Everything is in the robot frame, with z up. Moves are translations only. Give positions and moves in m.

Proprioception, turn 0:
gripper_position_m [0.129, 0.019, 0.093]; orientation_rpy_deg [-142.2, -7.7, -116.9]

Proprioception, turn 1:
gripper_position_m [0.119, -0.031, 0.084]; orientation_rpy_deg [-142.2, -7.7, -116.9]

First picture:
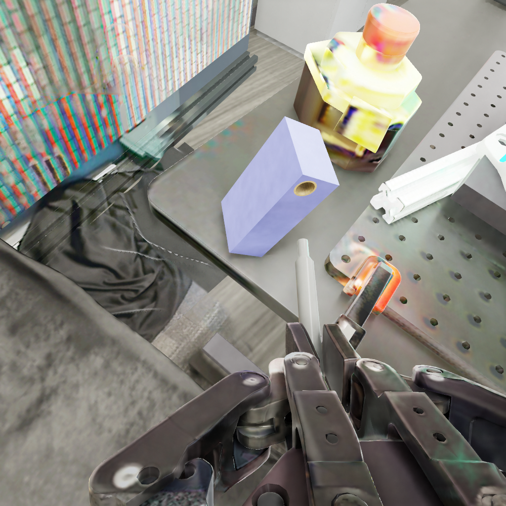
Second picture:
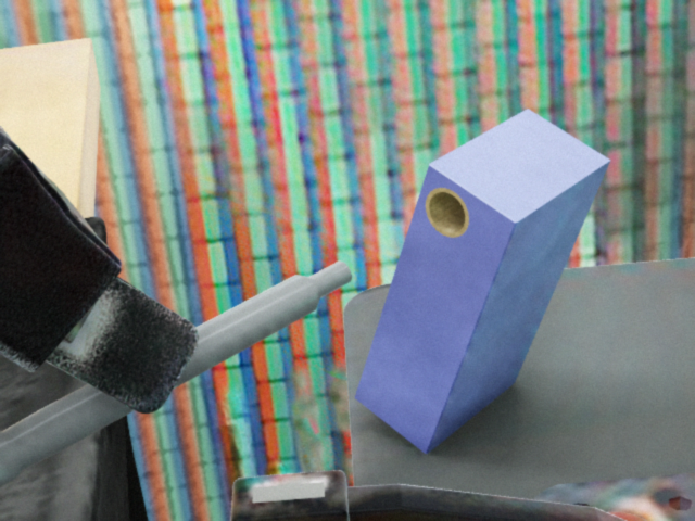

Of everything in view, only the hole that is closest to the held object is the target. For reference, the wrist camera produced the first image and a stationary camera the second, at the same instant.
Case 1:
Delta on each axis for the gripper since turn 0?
[-0.010, -0.050, -0.009]
